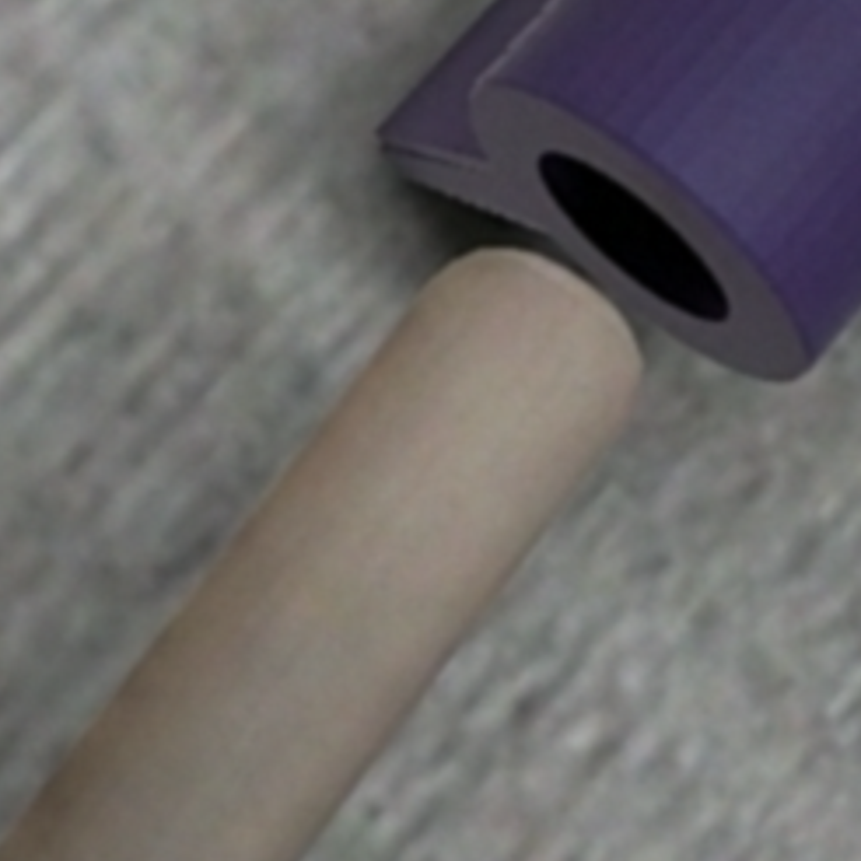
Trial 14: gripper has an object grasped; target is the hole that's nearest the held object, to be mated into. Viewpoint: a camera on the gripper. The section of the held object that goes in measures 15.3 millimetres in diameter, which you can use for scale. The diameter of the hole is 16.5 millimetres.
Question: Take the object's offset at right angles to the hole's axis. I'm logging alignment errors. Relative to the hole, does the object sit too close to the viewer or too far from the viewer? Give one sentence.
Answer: It sits too close to the viewer.
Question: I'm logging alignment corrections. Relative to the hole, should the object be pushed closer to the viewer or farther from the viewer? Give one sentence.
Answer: It should be pushed farther from the viewer.
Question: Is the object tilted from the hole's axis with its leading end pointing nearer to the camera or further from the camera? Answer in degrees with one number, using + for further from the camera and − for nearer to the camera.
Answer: -0.4
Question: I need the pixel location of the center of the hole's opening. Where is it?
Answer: [632, 237]
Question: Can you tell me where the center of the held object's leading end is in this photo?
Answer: [572, 292]
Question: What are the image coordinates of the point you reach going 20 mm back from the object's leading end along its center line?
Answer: [384, 550]
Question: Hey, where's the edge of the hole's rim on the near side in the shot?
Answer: [656, 210]
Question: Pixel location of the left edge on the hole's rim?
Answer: [538, 156]
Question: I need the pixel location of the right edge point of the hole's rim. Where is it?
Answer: [726, 320]
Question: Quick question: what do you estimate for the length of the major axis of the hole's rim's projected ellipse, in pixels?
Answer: 248
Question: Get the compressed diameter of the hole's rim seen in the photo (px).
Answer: 68
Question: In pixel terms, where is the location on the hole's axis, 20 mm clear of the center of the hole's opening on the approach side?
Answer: [436, 460]
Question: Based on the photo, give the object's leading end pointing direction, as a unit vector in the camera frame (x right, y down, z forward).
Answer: [0.59, -0.79, 0.17]
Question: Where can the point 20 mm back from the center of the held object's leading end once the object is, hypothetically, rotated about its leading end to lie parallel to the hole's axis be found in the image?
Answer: [361, 531]
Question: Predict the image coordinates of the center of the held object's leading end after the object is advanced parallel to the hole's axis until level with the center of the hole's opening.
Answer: [651, 202]
